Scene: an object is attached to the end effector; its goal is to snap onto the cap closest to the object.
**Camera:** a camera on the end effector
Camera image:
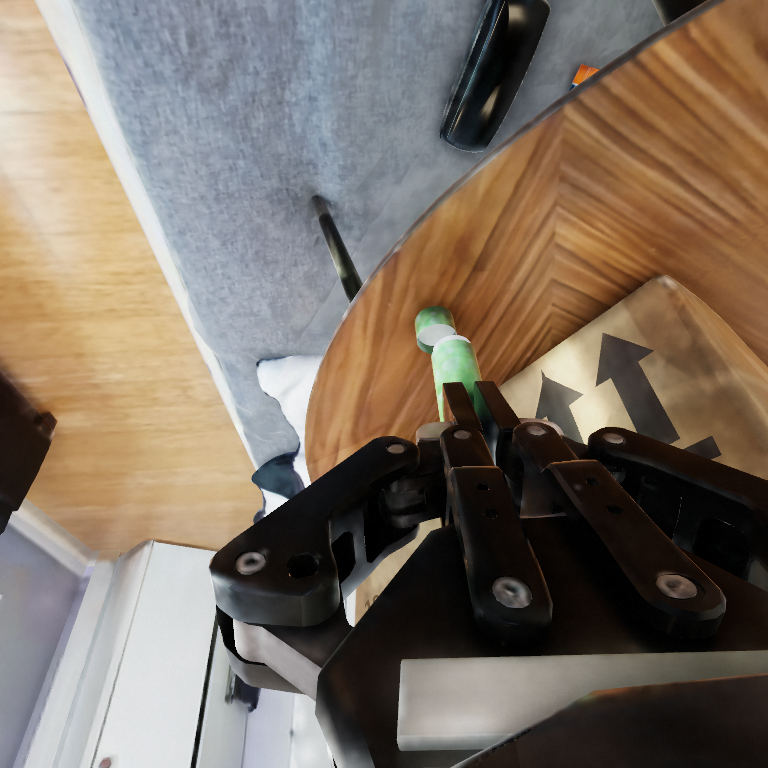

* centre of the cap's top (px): [436, 332]
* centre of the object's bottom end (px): [451, 347]
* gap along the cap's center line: 18.3 mm
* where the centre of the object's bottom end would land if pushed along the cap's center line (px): [445, 319]
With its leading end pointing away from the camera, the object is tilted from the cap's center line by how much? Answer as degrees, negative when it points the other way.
-1
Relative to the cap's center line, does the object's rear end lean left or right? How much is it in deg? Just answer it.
0 deg
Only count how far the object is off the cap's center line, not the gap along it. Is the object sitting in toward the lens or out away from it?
in
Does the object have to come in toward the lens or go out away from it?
out
